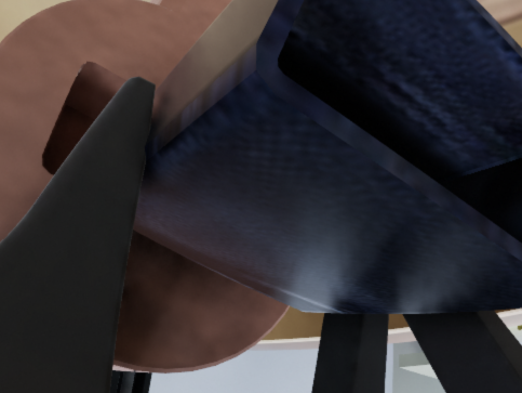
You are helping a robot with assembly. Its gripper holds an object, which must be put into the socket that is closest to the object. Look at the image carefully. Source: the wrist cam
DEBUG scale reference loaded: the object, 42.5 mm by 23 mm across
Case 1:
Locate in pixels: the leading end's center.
[232, 208]
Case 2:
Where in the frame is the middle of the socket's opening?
[168, 162]
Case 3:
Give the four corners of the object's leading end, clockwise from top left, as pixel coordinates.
[154, 88], [343, 204], [309, 315], [89, 206]
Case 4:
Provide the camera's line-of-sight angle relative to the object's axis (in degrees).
27°
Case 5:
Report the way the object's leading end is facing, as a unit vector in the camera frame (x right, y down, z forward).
[-0.54, 0.32, 0.78]
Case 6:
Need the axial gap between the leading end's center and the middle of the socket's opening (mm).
8.5 mm
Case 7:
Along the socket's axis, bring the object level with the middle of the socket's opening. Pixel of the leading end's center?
[205, 220]
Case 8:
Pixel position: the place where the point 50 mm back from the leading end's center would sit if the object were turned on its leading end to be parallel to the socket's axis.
[507, 65]
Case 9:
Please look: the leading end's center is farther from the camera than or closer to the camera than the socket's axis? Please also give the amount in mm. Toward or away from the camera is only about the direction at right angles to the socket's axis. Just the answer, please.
Farther, 0.5 mm
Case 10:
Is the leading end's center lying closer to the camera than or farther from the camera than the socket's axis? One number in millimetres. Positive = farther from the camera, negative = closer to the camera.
0.5
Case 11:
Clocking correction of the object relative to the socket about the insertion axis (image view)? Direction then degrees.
CCW 8 deg
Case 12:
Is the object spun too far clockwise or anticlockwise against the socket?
clockwise
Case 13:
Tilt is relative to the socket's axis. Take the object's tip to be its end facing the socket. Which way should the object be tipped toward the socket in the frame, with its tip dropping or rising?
dropping
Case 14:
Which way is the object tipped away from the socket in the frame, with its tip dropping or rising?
rising
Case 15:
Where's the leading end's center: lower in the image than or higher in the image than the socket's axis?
Lower
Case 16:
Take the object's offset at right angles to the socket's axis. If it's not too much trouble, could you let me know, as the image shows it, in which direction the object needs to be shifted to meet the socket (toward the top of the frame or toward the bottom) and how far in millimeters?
Toward the top of the frame, 12.7 mm
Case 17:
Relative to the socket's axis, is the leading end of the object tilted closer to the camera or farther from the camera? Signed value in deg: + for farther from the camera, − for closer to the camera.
14
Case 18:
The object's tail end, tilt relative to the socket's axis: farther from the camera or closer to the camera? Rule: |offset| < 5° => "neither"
Closer
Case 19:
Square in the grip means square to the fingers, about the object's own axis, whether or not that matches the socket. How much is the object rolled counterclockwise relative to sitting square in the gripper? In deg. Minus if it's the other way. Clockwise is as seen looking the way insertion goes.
-8
